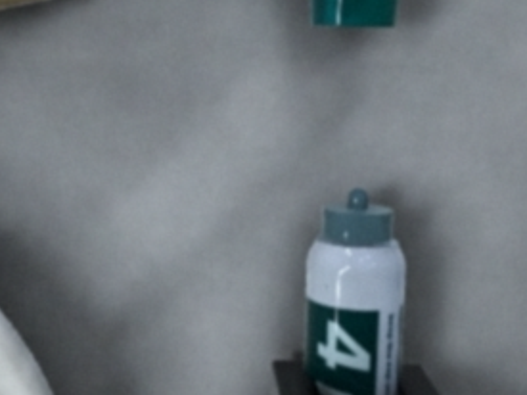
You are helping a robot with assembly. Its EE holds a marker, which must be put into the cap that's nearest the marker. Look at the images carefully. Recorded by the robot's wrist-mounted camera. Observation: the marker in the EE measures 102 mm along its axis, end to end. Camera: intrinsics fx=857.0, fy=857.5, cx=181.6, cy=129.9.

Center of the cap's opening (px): (352, 26)
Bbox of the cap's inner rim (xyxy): [315, 25, 391, 27]
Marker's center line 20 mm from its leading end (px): (354, 297)
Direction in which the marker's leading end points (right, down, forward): [0.02, -1.00, -0.08]
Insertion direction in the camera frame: [0.03, -0.99, -0.13]
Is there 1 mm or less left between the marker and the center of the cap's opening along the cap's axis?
No
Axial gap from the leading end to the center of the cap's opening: 28.9 mm
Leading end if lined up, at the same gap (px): (344, 187)
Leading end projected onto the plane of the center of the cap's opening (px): (367, 26)
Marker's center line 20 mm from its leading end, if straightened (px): (353, 295)
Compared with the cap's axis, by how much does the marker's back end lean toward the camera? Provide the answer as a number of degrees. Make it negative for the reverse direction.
+3
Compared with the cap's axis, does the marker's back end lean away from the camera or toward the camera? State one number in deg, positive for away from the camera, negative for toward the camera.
-3
